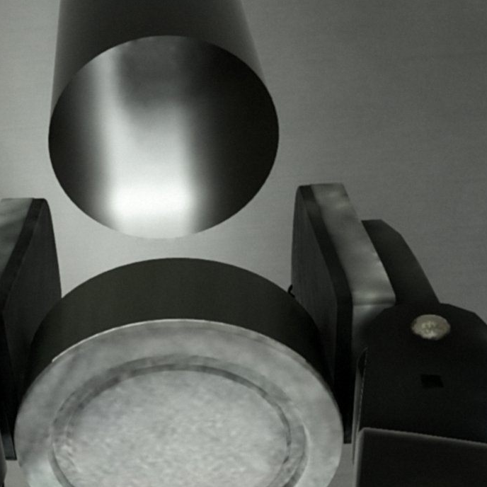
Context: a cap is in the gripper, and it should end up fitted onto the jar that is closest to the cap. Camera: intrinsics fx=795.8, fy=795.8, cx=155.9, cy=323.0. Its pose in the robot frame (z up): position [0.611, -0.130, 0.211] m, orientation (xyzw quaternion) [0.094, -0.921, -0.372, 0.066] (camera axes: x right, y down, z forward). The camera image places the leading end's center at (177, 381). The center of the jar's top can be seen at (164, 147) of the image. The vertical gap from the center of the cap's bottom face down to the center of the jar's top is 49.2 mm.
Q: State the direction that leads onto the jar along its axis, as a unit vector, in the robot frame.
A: [0.00, 0.00, -1.00]
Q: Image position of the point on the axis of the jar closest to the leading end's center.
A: (186, 351)
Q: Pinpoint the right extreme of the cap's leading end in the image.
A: (328, 372)
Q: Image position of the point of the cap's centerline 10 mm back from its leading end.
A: (177, 436)
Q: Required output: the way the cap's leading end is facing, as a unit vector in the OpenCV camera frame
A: [0.01, -0.63, 0.77]
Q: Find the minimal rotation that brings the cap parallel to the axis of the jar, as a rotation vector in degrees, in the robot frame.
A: [-4, -5, 0]
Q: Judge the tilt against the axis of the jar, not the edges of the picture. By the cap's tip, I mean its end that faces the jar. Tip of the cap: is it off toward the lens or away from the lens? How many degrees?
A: Away from the lens, 6°
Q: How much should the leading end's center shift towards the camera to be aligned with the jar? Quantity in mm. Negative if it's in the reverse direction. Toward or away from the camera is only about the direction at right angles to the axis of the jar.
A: +5.6
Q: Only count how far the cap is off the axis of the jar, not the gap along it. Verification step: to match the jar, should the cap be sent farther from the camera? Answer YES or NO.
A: NO
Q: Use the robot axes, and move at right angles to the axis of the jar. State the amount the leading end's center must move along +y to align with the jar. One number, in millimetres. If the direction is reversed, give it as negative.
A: -5.8
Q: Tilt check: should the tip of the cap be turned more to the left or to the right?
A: left
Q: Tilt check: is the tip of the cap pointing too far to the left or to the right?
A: right
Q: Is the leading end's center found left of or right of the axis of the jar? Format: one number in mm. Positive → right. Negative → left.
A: -1.6
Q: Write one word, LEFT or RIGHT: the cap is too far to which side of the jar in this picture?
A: LEFT
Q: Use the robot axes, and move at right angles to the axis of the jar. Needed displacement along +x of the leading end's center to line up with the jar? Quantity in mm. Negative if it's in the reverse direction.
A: +0.2
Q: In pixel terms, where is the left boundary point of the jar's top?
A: (48, 159)
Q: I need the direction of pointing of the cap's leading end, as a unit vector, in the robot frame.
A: [-0.08, 0.07, -0.99]
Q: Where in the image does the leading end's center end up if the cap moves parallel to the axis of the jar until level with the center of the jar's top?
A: (157, 175)
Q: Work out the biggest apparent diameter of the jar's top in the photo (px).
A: 233
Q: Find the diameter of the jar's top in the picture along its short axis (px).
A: 202
